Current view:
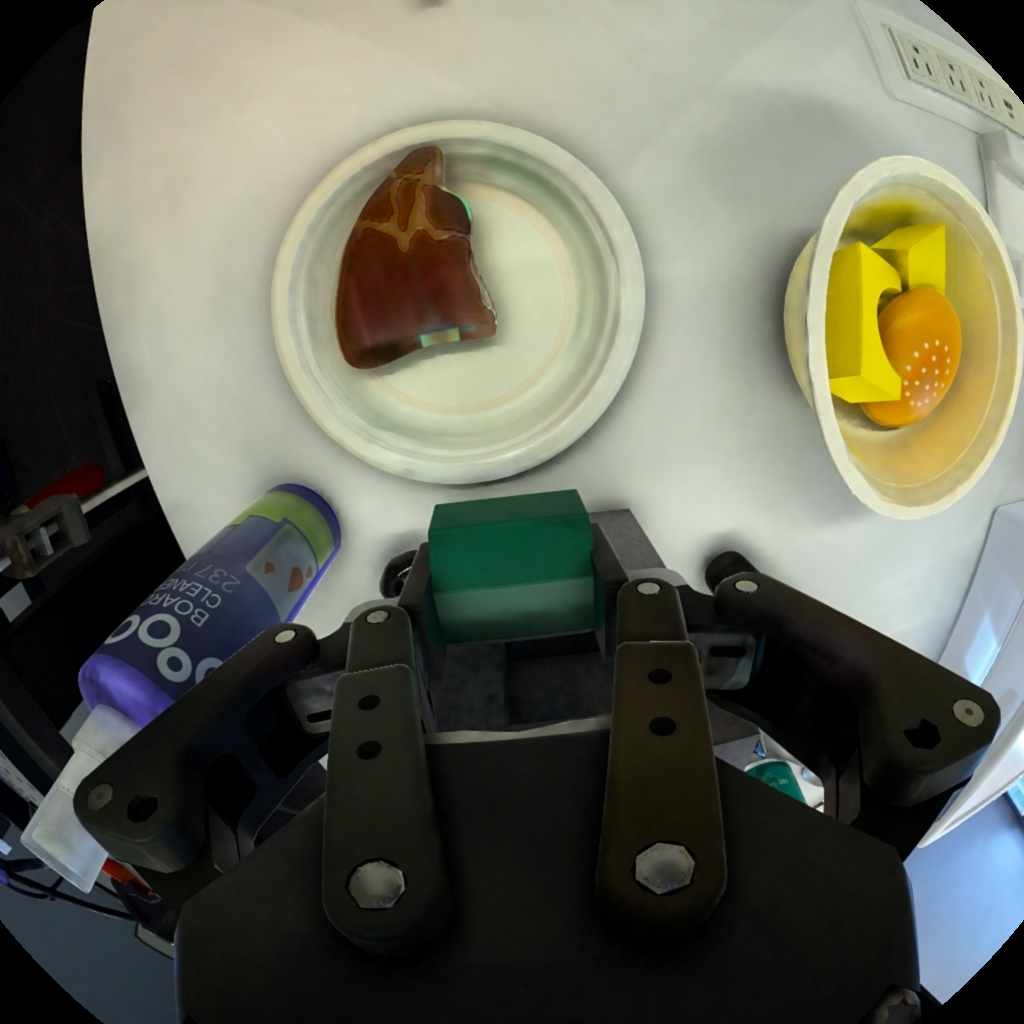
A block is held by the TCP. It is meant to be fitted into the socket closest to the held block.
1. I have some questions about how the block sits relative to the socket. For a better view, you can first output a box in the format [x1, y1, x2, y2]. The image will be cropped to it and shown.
[310, 400, 770, 860]
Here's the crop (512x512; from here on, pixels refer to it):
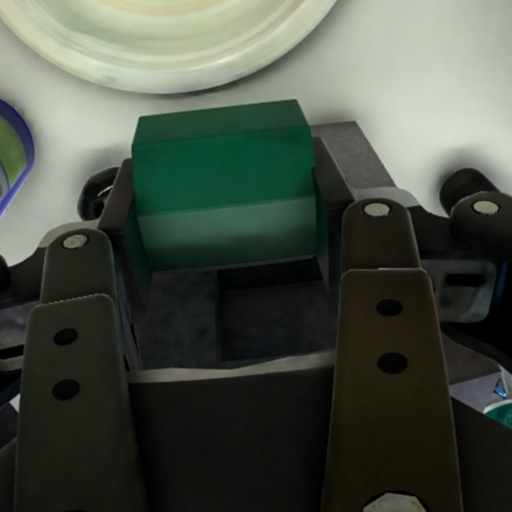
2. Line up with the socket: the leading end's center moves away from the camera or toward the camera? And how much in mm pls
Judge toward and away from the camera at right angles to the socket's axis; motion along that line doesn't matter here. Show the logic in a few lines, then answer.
Leading end at (233, 248), socket at (295, 293)
Gap along the axis ≈ 4.4 mm
Pushed straight in, it lands at (235, 260)
Its miss has a component of 37.5 px away from the camera
Scale that way ≈ 2.52 px/mm
Offset = 37.5 / 2.52 = 14.9 mm
So: 14.9 mm toward
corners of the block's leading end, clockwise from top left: (162, 235), (300, 219), (313, 262), (158, 278)
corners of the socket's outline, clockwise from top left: (213, 253), (356, 237), (395, 338), (216, 362)
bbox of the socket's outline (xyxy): [213, 237, 395, 362]
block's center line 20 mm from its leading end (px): (226, 186)
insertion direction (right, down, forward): [0.10, 0.91, 0.41]
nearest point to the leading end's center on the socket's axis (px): (295, 281)
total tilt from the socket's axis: 1°
